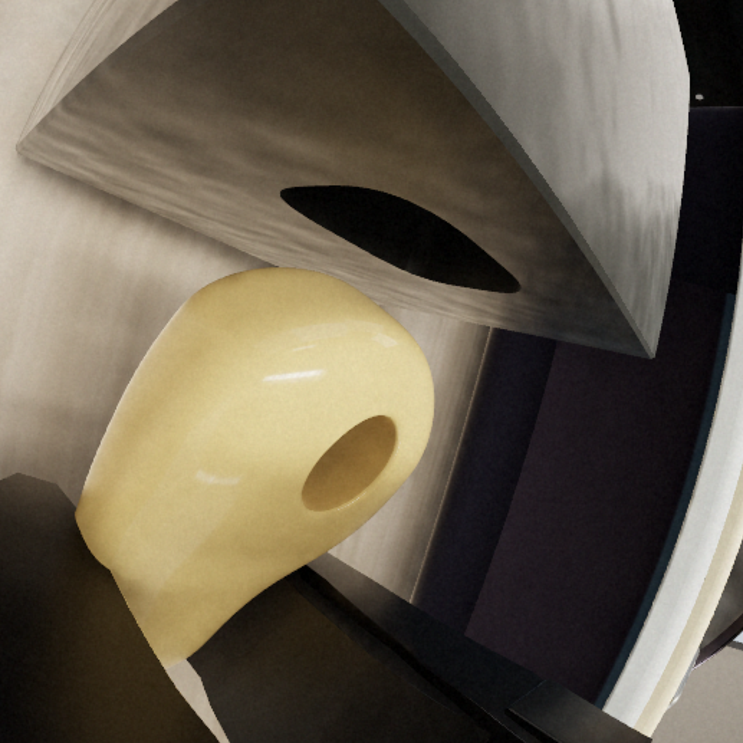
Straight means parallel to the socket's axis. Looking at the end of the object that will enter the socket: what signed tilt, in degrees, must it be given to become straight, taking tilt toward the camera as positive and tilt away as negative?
-6°

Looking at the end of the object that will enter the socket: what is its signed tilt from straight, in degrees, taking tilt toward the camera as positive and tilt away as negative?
6°

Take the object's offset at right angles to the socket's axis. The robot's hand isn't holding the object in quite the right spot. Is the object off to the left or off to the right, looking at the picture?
It's off to the left.

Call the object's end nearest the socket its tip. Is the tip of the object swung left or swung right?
It's swung right.

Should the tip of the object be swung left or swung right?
It should be swung left.

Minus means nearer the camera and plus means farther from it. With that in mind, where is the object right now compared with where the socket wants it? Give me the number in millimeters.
-8 mm

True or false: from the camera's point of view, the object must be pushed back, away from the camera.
True
